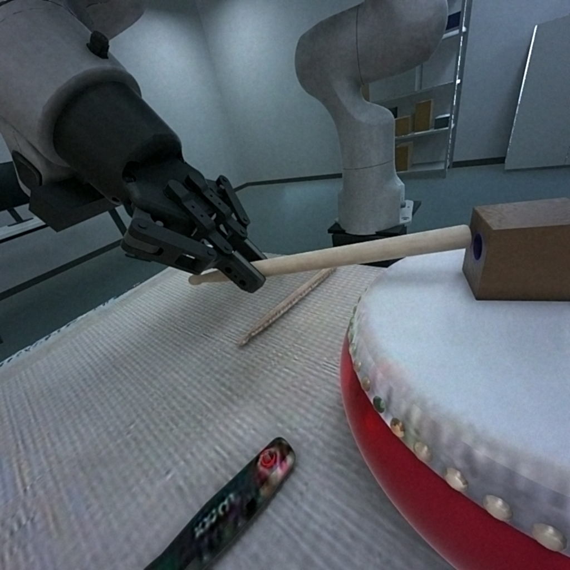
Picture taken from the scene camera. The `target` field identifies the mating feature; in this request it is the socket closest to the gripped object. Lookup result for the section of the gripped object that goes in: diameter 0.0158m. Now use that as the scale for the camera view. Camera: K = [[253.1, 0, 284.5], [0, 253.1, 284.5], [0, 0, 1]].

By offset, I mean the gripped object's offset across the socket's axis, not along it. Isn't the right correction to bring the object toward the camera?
Yes
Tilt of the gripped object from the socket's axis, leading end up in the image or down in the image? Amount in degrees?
6° up
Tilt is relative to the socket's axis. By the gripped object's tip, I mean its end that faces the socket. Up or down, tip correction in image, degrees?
Down 6°
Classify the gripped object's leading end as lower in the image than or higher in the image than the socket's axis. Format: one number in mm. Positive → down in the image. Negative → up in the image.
-7
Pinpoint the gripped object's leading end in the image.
[468, 236]
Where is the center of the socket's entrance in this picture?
[477, 246]
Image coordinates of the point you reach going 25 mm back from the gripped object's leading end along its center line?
[425, 242]
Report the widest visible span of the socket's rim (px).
27
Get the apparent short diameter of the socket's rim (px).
9
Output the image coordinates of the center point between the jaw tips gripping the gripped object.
[257, 275]
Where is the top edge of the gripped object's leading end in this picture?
[467, 224]
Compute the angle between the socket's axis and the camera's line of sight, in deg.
74
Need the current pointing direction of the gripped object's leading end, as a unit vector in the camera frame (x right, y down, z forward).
[0.91, -0.11, -0.40]
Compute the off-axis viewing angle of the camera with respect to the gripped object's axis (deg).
77
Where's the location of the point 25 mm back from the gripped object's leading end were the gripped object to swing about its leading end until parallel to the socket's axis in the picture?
[425, 238]
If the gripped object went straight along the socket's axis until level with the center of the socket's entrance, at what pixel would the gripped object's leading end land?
[474, 235]
